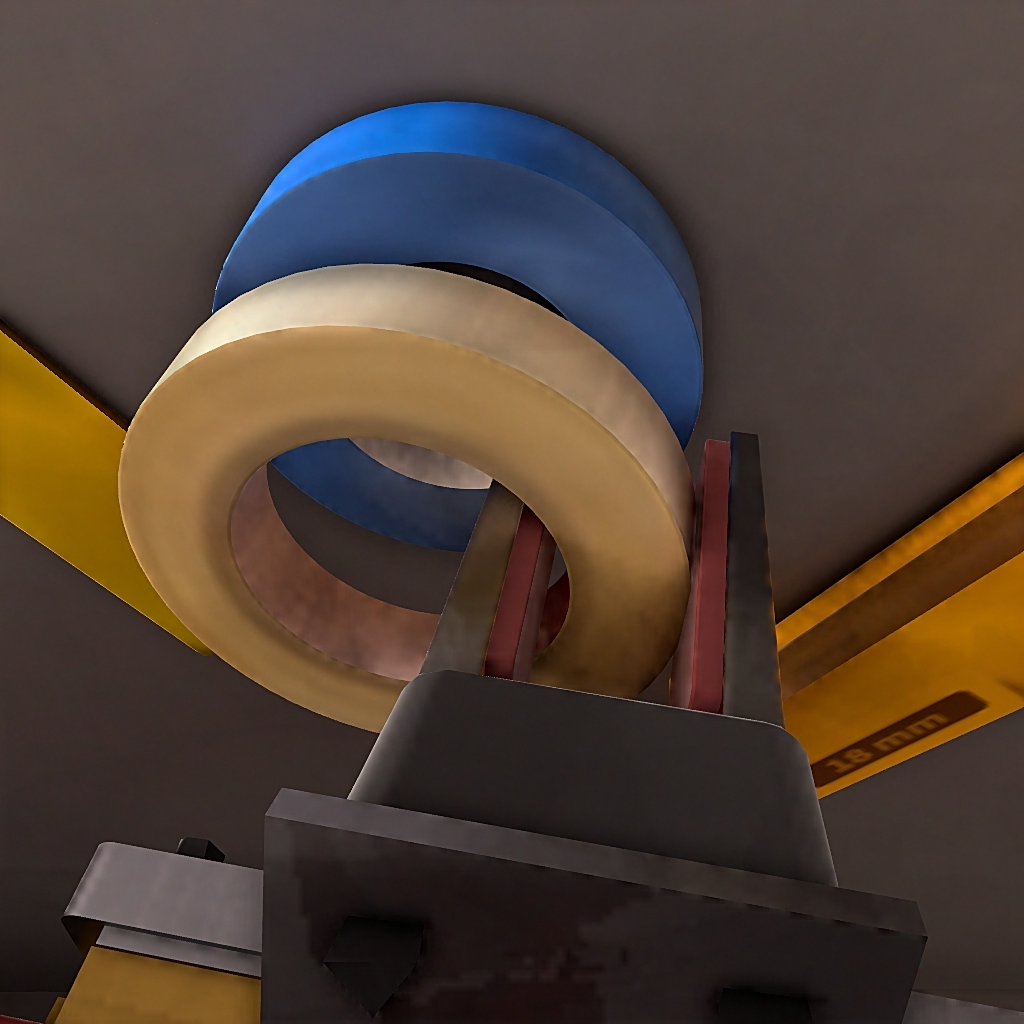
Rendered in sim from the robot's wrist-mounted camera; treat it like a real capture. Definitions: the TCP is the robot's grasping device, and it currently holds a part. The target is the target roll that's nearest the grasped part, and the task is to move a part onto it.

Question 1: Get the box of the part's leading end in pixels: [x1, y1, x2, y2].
[161, 263, 695, 677]

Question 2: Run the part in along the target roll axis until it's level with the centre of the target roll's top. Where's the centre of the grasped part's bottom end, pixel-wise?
(446, 412)

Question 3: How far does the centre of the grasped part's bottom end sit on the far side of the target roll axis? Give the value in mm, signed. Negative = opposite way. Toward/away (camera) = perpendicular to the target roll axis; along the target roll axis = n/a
+5.0

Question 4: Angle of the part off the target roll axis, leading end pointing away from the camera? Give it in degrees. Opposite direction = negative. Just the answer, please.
+1

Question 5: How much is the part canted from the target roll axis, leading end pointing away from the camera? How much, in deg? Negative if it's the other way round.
+1

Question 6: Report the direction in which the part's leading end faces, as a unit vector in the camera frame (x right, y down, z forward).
[0.17, -0.67, 0.72]

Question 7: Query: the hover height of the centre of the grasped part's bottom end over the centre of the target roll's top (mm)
19.9 mm

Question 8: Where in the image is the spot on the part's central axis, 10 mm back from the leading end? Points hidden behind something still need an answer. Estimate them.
(404, 558)

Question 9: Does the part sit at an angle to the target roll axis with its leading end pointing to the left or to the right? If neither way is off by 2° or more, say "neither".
right

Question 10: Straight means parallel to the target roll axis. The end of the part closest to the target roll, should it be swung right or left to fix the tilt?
It should be swung left.

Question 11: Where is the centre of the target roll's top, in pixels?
(454, 387)

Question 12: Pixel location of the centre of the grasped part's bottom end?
(422, 505)

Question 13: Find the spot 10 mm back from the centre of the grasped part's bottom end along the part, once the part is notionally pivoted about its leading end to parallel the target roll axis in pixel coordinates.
(409, 560)
